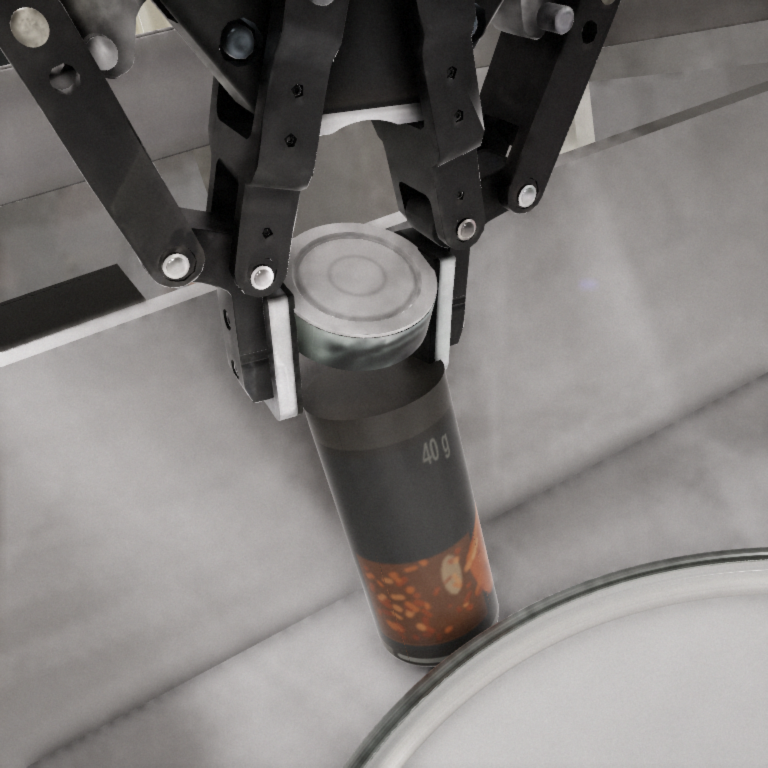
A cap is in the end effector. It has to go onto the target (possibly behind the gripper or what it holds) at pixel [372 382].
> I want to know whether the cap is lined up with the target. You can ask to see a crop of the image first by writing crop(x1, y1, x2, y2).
crop(210, 200, 510, 500)
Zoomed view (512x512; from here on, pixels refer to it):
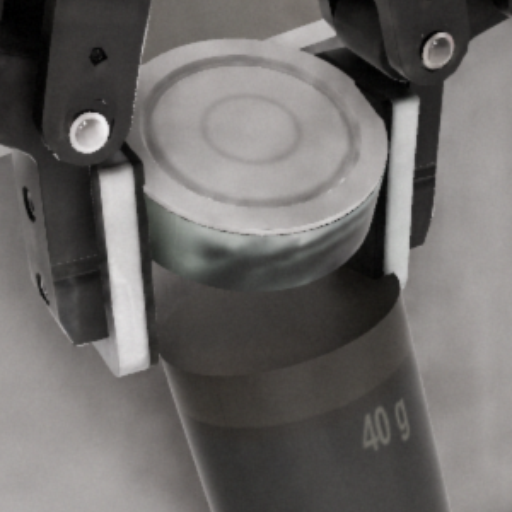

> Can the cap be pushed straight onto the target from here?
No. Swing the cap's top 16.3 deg to the left and 29.1 deg away from the viewer, pivoting on its bottom. Then guide it straight on.
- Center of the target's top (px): (276, 310)
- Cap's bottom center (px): (242, 190)
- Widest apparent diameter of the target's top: 251 px
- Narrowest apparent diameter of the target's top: 104 px
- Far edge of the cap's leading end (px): (237, 101)
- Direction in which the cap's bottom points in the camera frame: [-0.13, 0.62, 0.77]

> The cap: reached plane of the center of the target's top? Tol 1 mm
No
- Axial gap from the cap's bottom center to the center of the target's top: 2.11 cm
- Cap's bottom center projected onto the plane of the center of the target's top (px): (276, 311)
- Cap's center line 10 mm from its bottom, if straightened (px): (225, 128)
